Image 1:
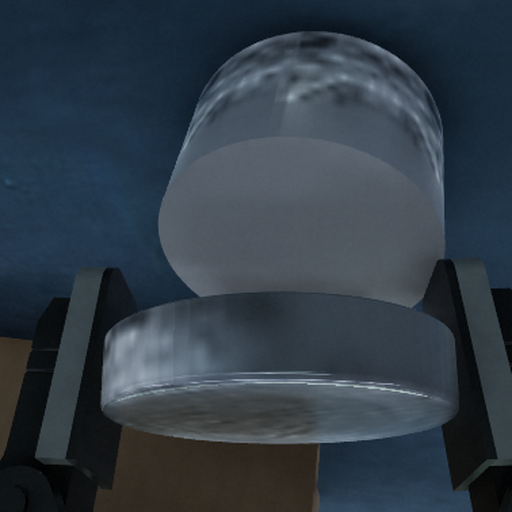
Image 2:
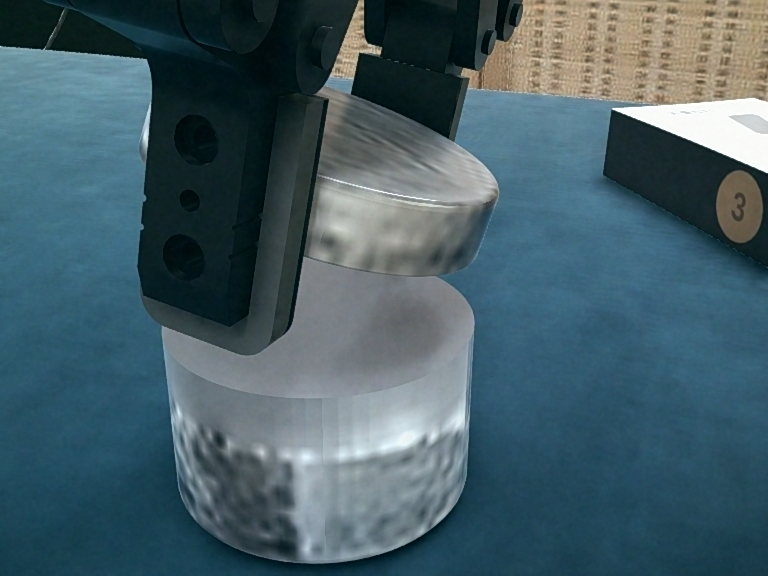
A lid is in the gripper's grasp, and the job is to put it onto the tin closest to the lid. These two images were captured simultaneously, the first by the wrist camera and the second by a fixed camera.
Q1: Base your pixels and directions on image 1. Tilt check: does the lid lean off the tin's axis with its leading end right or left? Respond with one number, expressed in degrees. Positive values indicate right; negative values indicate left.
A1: -10
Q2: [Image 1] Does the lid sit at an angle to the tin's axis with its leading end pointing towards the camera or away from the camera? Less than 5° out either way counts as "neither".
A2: towards
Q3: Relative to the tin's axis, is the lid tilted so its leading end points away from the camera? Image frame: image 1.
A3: no
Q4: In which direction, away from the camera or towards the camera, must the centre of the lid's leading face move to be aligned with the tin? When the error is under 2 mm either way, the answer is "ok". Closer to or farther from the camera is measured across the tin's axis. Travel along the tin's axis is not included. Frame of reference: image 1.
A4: ok
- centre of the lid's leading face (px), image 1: (276, 353)
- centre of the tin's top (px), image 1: (295, 253)
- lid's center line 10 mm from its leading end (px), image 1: (276, 407)
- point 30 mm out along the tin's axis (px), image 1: (274, 378)
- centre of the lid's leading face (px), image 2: (314, 191)
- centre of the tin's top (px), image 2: (319, 315)
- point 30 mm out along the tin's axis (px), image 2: (315, 161)
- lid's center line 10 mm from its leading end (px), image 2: (331, 138)
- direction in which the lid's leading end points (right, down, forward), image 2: [-0.33, 0.86, 0.38]
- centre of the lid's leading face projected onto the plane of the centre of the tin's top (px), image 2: (318, 316)
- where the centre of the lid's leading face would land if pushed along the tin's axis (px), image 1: (293, 252)
